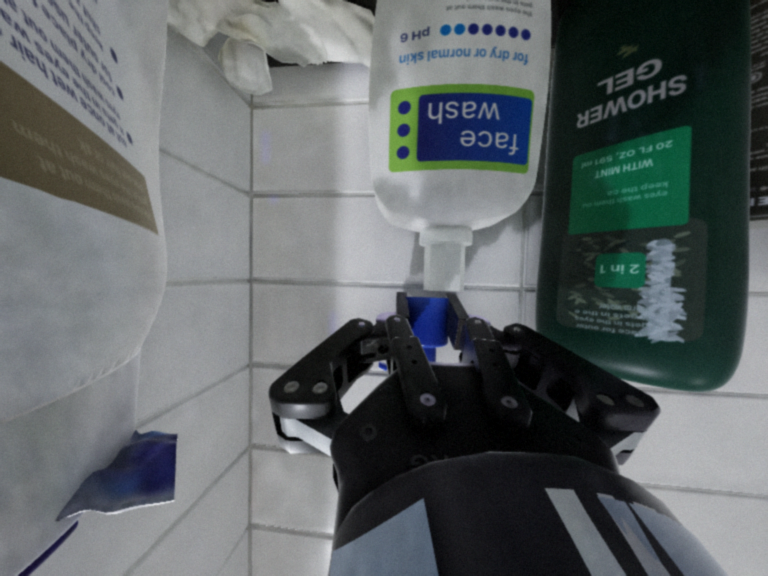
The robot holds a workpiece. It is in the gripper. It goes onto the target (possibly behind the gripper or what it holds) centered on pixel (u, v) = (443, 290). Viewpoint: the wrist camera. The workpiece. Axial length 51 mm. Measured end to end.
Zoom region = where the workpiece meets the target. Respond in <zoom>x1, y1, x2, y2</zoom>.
<zoom>370, 260, 470, 360</zoom>
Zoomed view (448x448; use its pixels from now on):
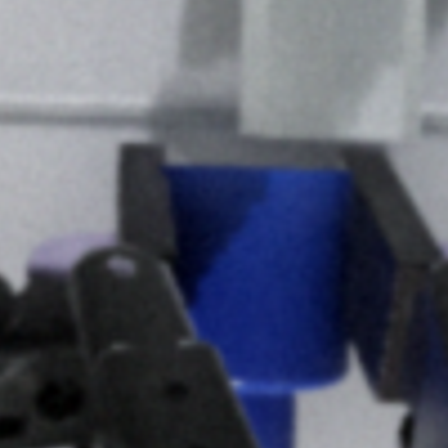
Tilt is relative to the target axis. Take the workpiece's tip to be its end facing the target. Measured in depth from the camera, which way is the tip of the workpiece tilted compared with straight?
Away from the camera
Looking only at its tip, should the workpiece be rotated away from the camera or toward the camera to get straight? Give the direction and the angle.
Toward the camera, 4.5°
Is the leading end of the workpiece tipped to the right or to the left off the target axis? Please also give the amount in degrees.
Left, 0.8°
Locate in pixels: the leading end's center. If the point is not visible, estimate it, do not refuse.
(253, 167)
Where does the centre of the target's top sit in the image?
(328, 136)
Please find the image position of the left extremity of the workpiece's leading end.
(152, 164)
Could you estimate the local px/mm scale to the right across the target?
7.2
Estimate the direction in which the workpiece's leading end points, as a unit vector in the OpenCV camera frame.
[0.03, -1.00, 0.04]
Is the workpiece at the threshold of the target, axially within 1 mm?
No
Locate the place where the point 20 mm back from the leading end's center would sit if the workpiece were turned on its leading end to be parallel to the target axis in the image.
(249, 298)
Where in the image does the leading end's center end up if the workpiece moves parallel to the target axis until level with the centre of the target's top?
(254, 131)
